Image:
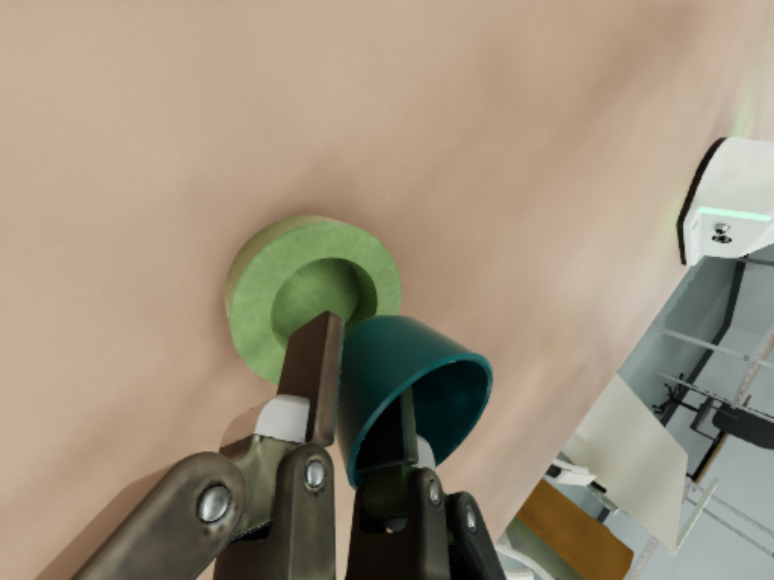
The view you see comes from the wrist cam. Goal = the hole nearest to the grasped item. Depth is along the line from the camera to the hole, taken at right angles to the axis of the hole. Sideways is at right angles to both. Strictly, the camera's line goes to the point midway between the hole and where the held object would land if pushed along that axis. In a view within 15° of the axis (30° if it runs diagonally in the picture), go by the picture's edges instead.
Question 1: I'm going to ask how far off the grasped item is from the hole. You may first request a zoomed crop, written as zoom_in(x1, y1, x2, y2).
zoom_in(130, 130, 450, 450)
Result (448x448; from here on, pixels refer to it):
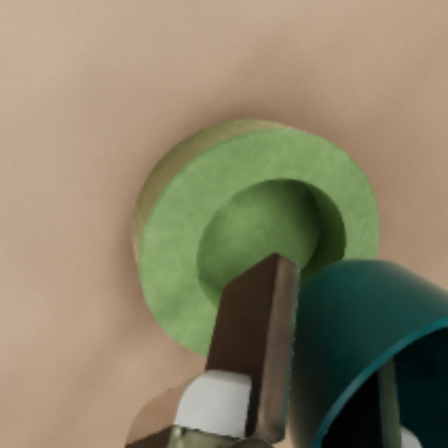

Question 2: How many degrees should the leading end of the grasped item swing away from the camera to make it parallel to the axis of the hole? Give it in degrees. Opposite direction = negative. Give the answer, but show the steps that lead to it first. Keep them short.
If it were straight, the grasped item would be seen about 43° from end-on
It's seen about 49° from end-on
Its back end leans 49 - 43 = 6° away from the camera, so its leading end points toward the camera
So: 6

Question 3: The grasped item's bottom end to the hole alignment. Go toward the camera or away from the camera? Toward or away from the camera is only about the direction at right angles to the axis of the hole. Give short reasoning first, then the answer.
Leading end at (337, 314), hole at (278, 254)
Gap along the axis ≈ 34.1 mm
Pushed straight in, it lands at (297, 273)
Its miss has a component of 26.9 px away from the camera
Scale that way ≈ 2.12 px/mm
Offset = 26.9 / 2.12 = 12.7 mm
So: toward
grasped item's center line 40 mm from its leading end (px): (408, 404)
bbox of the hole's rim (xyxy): [196, 178, 345, 323]
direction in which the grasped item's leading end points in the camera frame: [-0.52, -0.43, 0.74]
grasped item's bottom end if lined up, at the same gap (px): (316, 293)
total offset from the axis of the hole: 12.7 mm
